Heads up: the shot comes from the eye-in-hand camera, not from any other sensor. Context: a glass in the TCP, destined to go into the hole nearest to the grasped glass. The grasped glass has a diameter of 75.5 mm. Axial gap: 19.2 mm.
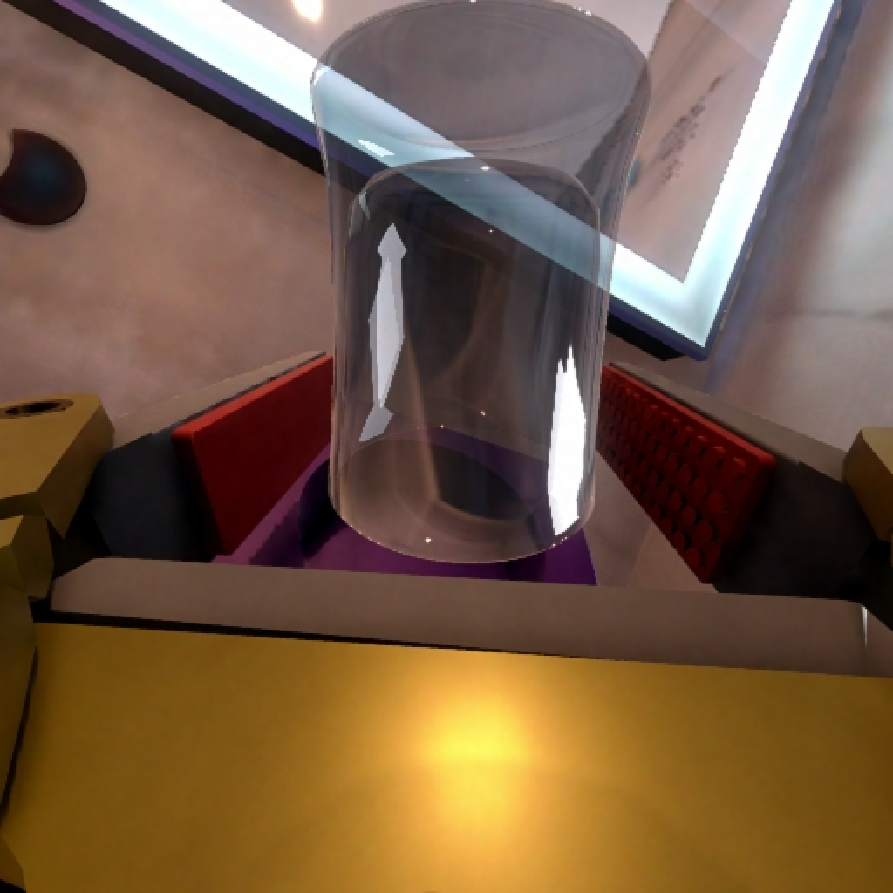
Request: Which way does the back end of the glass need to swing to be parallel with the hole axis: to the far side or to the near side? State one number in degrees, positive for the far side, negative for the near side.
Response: -5.8

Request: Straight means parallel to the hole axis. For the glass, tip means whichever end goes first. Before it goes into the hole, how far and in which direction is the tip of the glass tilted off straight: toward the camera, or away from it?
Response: 5.8° toward the camera

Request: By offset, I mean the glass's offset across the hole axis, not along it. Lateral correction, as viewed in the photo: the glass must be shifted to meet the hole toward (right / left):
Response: Left

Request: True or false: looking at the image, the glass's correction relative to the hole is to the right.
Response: False
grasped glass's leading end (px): (460, 473)
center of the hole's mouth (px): (430, 513)
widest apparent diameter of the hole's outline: 257 px
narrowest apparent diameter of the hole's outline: 190 px
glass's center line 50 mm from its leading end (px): (469, 291)
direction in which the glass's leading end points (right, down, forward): [-0.03, 0.90, 0.43]
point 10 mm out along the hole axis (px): (438, 491)
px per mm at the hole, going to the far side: 2.2
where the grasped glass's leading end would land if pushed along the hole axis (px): (441, 516)
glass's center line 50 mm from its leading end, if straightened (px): (530, 306)
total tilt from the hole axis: 18.1°
